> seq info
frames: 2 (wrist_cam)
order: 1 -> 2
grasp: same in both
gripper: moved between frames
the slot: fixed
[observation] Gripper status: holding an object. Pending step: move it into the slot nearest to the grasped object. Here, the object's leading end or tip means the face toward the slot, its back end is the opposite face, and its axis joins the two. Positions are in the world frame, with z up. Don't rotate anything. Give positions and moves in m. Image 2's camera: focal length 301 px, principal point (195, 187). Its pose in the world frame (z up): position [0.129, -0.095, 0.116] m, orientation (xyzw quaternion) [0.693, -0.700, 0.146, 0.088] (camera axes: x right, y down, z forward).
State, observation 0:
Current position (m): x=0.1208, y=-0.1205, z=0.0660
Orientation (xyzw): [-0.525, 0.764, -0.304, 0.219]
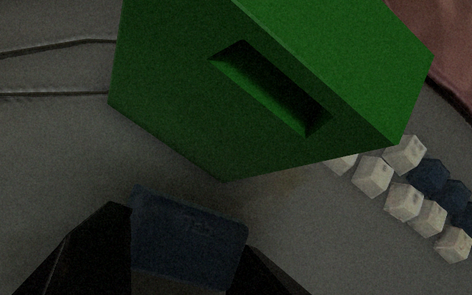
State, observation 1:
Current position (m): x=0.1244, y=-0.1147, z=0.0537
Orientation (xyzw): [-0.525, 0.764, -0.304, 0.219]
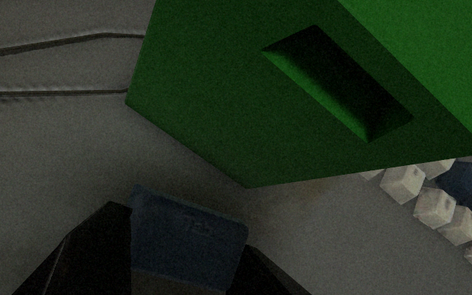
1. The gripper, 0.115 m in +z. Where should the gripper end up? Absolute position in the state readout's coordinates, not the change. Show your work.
Now at x=0.1244, y=-0.1147, z=0.0537
Move by x=0.0000, y=0.0000, z=0.1150
x: 0.1244 + 0.0000 = 0.1244
y: -0.1147 + 0.0000 = -0.1147
z: 0.0537 + 0.1150 = 0.1687
Answer: x=0.1244, y=-0.1147, z=0.1687

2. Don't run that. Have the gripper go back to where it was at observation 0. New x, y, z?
x=0.1208, y=-0.1205, z=0.0660
